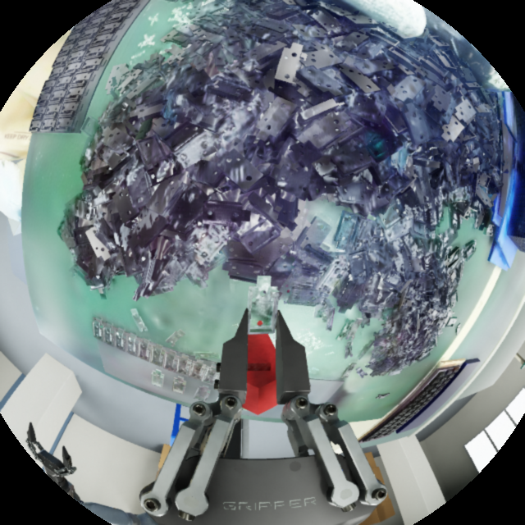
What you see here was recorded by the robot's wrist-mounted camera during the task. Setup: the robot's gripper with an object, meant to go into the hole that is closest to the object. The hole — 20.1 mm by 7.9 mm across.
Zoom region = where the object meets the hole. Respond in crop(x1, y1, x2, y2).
crop(180, 270, 330, 420)
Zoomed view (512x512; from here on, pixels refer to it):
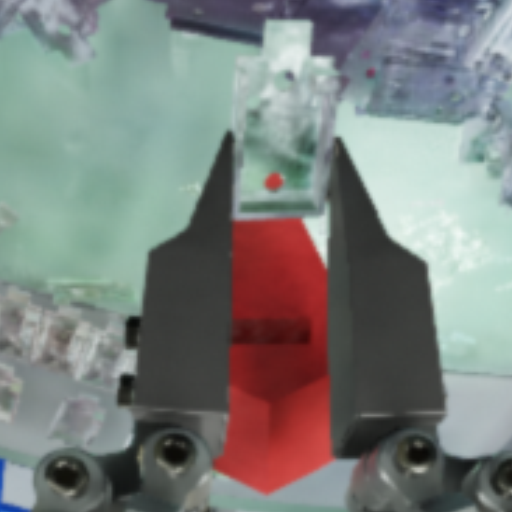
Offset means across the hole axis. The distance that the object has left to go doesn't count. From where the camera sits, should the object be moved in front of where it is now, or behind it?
in front
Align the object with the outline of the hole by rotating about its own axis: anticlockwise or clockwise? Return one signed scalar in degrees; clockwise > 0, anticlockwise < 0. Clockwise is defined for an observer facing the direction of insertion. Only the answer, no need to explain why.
+10
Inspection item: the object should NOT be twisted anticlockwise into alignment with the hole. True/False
True
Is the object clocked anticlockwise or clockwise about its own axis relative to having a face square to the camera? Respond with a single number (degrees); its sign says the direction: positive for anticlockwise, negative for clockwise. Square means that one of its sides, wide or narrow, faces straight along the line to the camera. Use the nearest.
+15
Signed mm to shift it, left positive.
0.9 mm
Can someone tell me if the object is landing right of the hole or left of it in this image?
It's landing right of it.
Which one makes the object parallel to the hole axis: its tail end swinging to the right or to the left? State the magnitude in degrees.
Left, 3°
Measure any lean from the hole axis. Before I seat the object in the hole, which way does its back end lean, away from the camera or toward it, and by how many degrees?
Away from the camera, by 12 degrees.
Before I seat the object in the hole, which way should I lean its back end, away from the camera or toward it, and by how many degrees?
Toward the camera, by 12 degrees.
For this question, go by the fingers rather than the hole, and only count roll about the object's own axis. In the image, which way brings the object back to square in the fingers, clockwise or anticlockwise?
clockwise
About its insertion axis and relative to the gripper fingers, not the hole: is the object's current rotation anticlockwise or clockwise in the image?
anticlockwise
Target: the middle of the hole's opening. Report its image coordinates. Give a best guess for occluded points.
(267, 330)
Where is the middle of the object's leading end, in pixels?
(274, 211)
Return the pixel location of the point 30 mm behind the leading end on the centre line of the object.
(288, 65)
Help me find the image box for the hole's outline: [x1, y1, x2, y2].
[220, 317, 314, 343]
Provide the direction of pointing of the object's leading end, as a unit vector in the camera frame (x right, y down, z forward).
[-0.09, 0.99, 0.14]
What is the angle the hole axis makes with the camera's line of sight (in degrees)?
41°
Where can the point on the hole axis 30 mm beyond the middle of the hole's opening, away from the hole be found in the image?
(269, 231)
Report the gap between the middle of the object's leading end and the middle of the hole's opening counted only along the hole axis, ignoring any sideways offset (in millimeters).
32.6 mm
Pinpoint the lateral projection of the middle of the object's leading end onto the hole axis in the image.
(269, 221)
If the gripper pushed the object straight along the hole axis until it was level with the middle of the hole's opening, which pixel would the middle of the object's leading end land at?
(271, 320)
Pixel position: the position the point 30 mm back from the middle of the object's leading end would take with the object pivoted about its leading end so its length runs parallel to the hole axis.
(278, 78)
